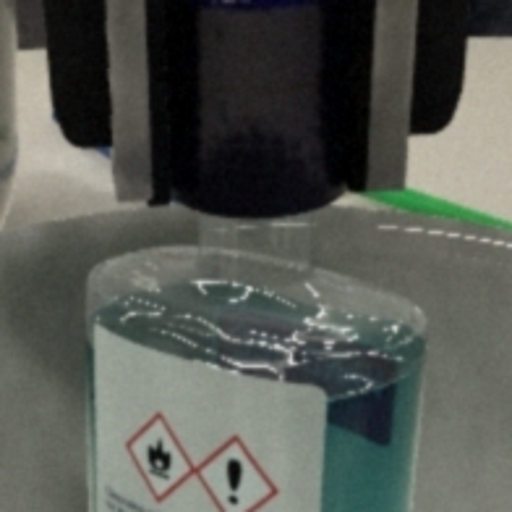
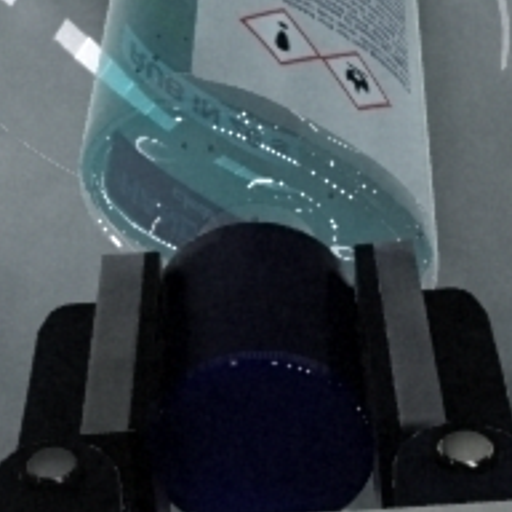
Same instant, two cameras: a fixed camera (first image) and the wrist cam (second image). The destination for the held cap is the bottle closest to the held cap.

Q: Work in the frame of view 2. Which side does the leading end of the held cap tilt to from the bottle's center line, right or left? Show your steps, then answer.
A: Leading end at [254, 305]
20 mm back along its center line: [259, 413]
If it were straight, that would be at [248, 427]
The difference has a component of 10.0 px right
At about 9.24 px/mm, that's 10.0 / 9.24 = 1.1 mm
Its rear end leans asin(1.1 / 20) = 3° that way, so its leading end points left
Answer: left
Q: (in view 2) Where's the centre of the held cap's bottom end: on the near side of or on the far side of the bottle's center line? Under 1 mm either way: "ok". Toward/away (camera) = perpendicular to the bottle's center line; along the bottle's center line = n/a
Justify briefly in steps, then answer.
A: View 2: leading end at [254, 305], bottle at [258, 252]
View 1: leading end at [258, 182], bottle at [252, 266]
Let g be the gap along the axis, d the offset away from view 2's camera, and s the offset to the right in view 2
s ≈ -0.3 mm
In view 2 it looks 6.2 mm out along the axis: 0.64 g + 0.77 d = 6.2
In view 1 it looks 10.6 mm out along the axis: 0.94 g + 0.33 d - 0.01 s = 10.6
Solving: g = 11.9 mm, d = -1.9 mm
Answer: near side
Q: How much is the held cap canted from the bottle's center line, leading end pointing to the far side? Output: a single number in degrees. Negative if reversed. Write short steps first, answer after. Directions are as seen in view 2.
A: If it were straight, the held cap would be seen about 41° from end-on
It's seen about 35° from end-on
Its rear end leans 41 - 35 = 6° to the near side, so its leading end points to the far side
Answer: 6
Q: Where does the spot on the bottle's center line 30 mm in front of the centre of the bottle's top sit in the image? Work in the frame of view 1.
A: [261, 33]
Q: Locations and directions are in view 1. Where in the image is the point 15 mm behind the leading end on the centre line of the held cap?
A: [256, 66]
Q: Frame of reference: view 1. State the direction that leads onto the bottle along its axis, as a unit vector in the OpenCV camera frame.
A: [-0.01, 0.88, 0.48]
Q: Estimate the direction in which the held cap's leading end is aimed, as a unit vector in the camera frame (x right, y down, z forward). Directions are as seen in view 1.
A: [0.05, 0.82, 0.57]
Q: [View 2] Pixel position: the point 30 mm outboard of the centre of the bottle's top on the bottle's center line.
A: [251, 427]
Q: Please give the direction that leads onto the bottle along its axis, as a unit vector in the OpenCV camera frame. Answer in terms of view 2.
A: [0.10, -0.55, 0.83]
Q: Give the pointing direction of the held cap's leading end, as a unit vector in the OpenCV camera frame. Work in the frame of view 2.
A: [0.04, -0.47, 0.88]
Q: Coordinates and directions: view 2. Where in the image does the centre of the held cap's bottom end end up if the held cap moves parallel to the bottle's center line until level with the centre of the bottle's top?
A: [257, 241]
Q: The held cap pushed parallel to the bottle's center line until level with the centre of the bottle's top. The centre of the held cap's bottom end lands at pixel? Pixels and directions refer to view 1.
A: [255, 270]
